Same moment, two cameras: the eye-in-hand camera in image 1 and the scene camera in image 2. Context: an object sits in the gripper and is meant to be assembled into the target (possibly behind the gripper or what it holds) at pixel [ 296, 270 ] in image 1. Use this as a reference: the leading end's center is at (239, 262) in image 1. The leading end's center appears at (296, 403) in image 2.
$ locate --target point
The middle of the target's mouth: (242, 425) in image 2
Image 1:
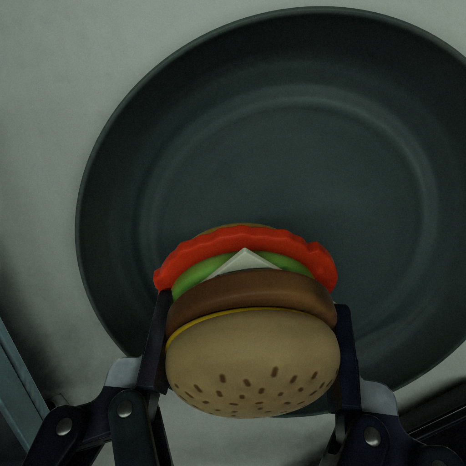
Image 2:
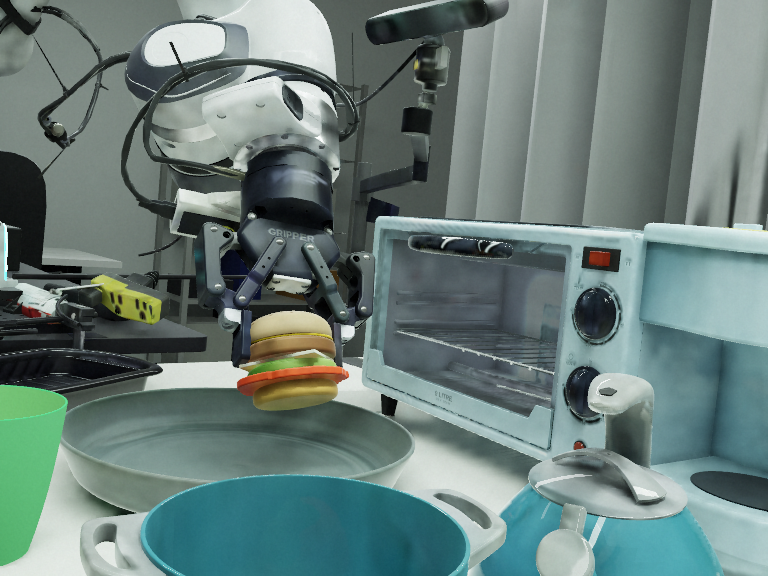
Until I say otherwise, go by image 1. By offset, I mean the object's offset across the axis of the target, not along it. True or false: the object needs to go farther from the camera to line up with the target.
True
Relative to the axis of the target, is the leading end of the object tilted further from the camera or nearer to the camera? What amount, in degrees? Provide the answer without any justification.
25° nearer
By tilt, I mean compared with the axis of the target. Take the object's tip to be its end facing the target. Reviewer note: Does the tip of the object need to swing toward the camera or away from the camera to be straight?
The tip needs to swing 25° away from the camera.
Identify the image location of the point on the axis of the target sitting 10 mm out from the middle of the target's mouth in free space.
(299, 279)
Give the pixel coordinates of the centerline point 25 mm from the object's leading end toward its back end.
(242, 308)
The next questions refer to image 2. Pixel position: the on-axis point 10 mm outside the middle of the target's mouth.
(243, 412)
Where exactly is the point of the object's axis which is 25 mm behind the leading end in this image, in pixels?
(292, 369)
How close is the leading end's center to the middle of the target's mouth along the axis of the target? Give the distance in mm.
19.8 mm
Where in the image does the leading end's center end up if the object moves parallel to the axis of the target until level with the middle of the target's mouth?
(293, 430)
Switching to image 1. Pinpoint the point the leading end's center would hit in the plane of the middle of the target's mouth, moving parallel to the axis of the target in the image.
(238, 245)
